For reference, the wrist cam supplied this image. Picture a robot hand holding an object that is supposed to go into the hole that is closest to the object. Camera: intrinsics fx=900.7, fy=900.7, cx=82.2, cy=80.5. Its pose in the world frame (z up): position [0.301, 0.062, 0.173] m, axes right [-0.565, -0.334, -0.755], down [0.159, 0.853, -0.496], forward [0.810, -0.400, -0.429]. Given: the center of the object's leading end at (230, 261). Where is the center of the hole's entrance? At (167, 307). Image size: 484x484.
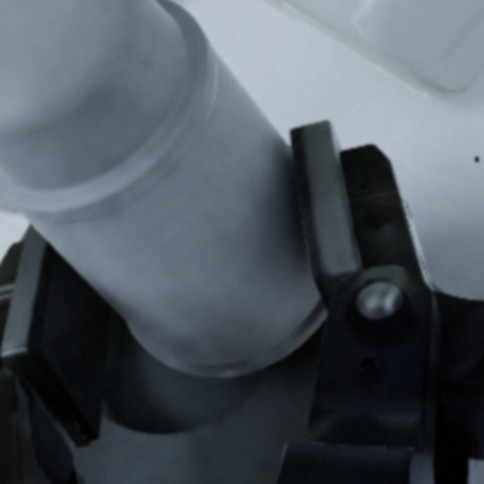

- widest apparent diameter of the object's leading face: 242 px
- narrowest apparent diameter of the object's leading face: 204 px
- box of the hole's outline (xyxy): [60, 197, 286, 434]
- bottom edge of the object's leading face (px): (238, 379)
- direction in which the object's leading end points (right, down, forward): [0.50, 0.58, 0.65]
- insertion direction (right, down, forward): [0.45, 0.52, 0.73]
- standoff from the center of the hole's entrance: 0.002 m
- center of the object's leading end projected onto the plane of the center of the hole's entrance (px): (235, 266)
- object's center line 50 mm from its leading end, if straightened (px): (115, 131)
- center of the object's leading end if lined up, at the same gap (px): (162, 303)
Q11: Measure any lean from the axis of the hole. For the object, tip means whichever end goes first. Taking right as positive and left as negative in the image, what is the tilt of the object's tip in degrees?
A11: 3°
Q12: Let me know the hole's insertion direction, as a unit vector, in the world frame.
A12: [0.42, 0.00, -0.91]
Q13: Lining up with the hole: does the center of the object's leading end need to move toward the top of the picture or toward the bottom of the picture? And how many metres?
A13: down, 0.006 m
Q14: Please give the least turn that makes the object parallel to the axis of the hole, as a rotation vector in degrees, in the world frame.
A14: [-3, -5, -2]
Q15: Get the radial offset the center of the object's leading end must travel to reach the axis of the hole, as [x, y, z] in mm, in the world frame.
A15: [9.7, 10.3, 4.5]
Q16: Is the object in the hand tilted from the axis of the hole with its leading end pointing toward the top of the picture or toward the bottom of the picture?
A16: down
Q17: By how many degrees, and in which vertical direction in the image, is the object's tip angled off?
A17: 5° down
